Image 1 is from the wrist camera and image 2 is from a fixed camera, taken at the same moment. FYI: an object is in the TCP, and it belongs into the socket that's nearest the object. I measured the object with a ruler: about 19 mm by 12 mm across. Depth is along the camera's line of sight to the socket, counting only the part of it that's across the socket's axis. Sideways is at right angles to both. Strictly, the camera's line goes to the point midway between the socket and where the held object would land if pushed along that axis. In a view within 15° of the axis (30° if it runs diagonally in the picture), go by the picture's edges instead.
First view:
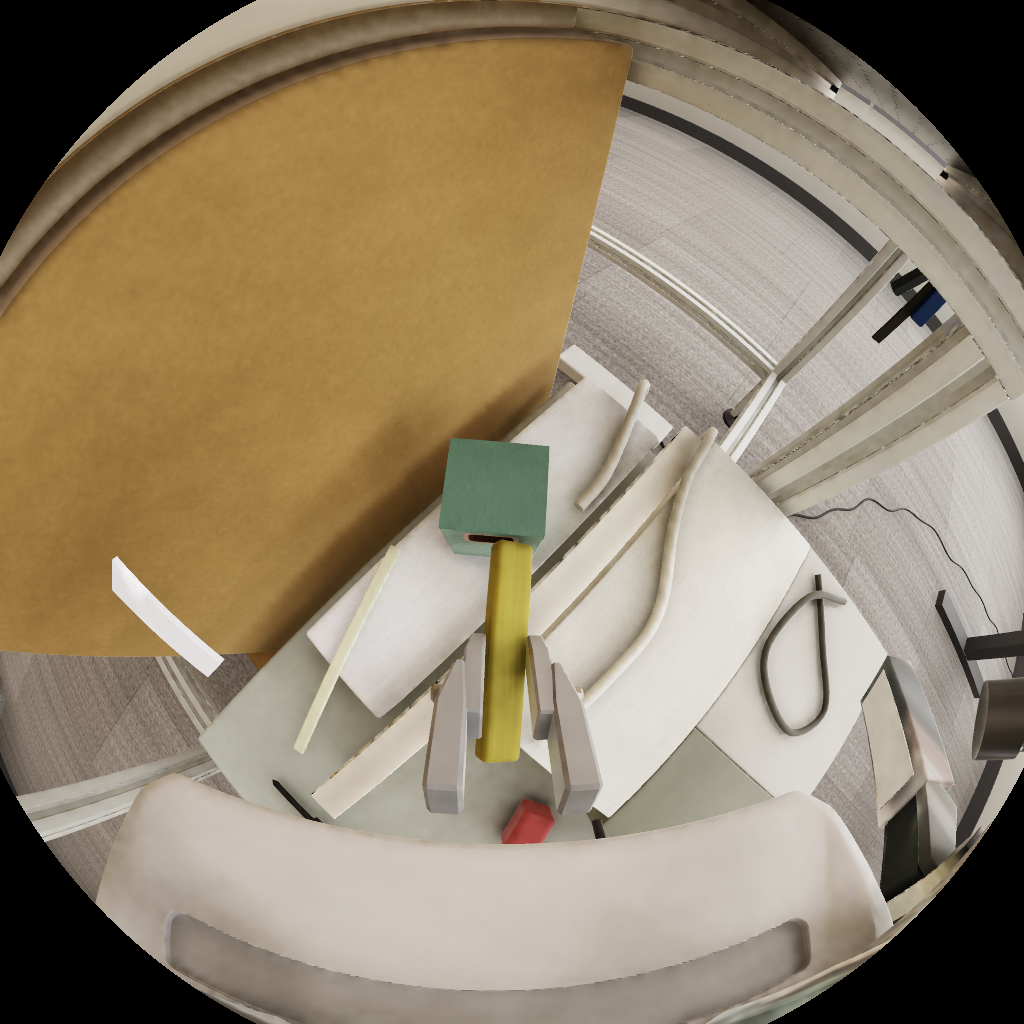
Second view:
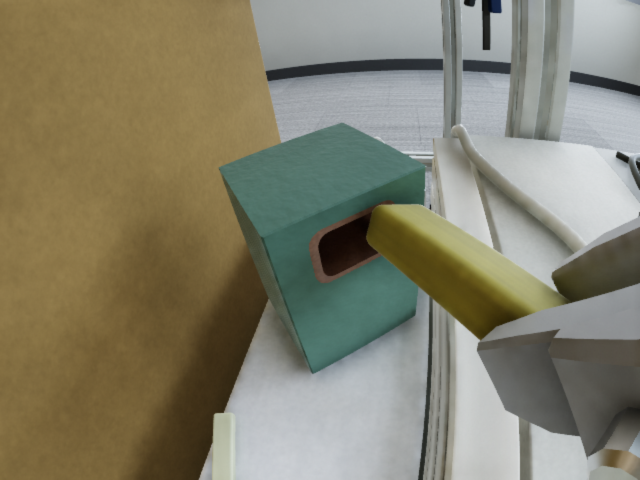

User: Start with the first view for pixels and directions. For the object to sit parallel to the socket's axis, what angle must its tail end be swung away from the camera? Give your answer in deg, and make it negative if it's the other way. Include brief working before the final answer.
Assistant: If it were straight, the object would be seen about 79° from end-on
It's seen about 74° from end-on
Its tail end leans 79 - 74 = 5° toward the camera, so its leading end points away from the camera
Final answer: 5

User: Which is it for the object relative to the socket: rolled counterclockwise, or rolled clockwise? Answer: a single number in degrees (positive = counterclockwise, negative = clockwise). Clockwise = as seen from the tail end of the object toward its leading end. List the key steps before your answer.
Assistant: Across its leading end, its midline runs from (495, 540) to (528, 547)
Matched to the socket, that would run from (493, 542) to (530, 545)
So it's rolled about 23° clockwise
Final answer: -23

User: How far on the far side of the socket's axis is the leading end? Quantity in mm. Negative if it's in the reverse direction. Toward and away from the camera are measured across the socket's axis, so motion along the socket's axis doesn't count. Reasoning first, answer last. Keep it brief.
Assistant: The first view: leading end at (512, 543), socket at (490, 539)
The second view: leading end at (391, 221), socket at (356, 242)
Let g be the gap along the axis, d the offset away from the first view's camera, and s the offset to the right in the first view
s ≈ 10.8 mm
In the first view it looks 1.1 mm out along the axis: 0.98 g + 0.2 d - 0.01 s = 1.1
In the second view it looks -11.2 mm across the axis (down is positive): 0.48 d - 0.88 s = -11.2
Solving: g = 2.0 mm, d = -3.5 mm
Final answer: -3.5

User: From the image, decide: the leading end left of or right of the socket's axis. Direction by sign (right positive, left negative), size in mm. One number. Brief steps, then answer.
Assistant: Leading end at (512, 543), socket at (490, 539)
Gap along the axis ≈ 2.0 mm
Pushed straight in, it lands at (512, 539)
Its miss has a component of 21.8 px right
Scale that way ≈ 2.02 px/mm
Offset = 21.8 / 2.02 = 10.8 mm
Final answer: 10.8

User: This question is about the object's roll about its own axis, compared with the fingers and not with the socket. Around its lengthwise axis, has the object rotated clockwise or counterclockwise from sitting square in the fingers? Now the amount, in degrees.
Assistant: 21° clockwise
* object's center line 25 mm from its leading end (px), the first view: (508, 594)
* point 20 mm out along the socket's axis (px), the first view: (487, 579)
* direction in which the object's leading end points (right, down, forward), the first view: [0.07, -0.93, 0.36]
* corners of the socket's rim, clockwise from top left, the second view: (315, 237), (389, 204), (390, 246), (325, 280)
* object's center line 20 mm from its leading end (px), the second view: (441, 256)
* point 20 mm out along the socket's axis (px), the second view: (401, 286)
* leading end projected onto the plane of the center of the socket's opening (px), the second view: (387, 217)

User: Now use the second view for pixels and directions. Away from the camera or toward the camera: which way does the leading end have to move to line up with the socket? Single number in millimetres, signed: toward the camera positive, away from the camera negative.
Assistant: 2.8

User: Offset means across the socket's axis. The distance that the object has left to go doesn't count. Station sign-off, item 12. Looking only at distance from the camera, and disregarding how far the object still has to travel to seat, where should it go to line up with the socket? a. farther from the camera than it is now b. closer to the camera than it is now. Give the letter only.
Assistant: b
